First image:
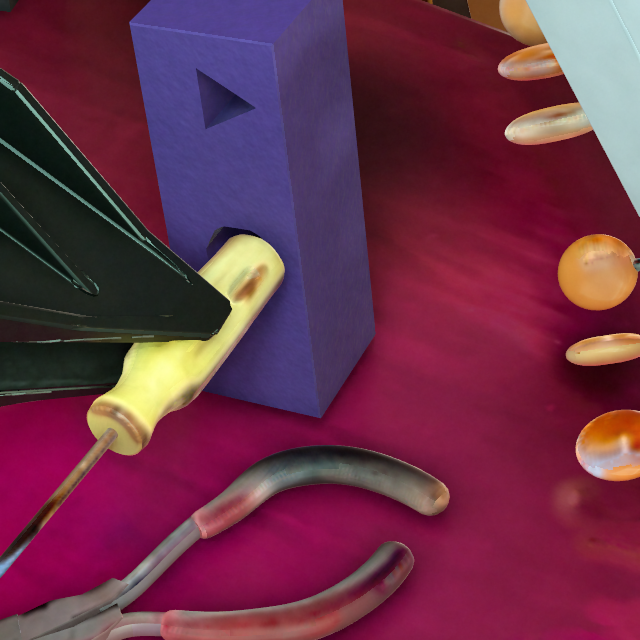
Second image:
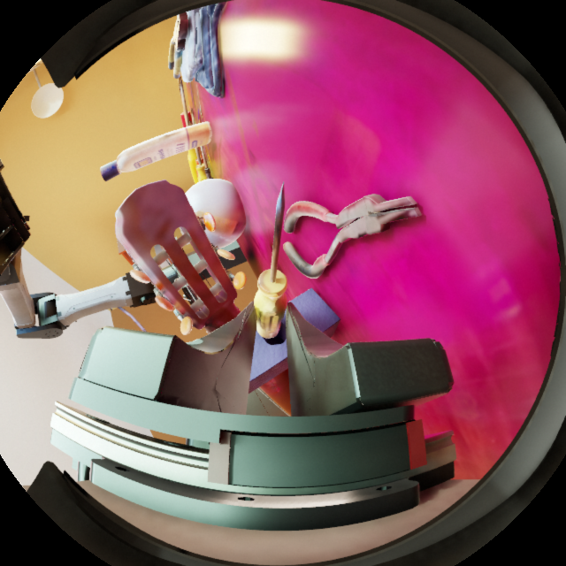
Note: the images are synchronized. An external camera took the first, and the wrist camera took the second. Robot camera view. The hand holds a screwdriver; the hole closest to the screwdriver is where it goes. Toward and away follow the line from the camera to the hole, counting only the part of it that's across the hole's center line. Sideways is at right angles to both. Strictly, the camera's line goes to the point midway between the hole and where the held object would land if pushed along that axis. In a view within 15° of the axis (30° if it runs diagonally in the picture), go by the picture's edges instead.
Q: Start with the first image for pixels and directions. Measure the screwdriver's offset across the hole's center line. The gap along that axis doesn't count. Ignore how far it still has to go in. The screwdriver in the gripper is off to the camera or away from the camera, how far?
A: To the camera, 5.2 mm.

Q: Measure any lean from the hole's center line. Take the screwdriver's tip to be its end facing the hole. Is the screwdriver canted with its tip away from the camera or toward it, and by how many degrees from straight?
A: Tip toward the camera, 4.9°

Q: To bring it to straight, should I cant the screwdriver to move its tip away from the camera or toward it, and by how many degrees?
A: Tip away from the camera, 4.9°

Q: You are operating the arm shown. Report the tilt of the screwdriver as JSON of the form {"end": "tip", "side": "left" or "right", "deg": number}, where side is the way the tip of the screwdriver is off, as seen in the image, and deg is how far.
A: {"end": "tip", "side": "right", "deg": 2.1}

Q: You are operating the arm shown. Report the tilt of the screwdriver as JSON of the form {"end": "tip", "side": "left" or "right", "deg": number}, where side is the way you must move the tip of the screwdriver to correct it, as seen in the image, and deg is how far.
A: {"end": "tip", "side": "left", "deg": 2.1}

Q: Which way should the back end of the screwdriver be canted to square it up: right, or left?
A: It should be canted right.

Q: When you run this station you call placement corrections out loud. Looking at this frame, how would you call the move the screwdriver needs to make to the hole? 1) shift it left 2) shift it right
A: 1
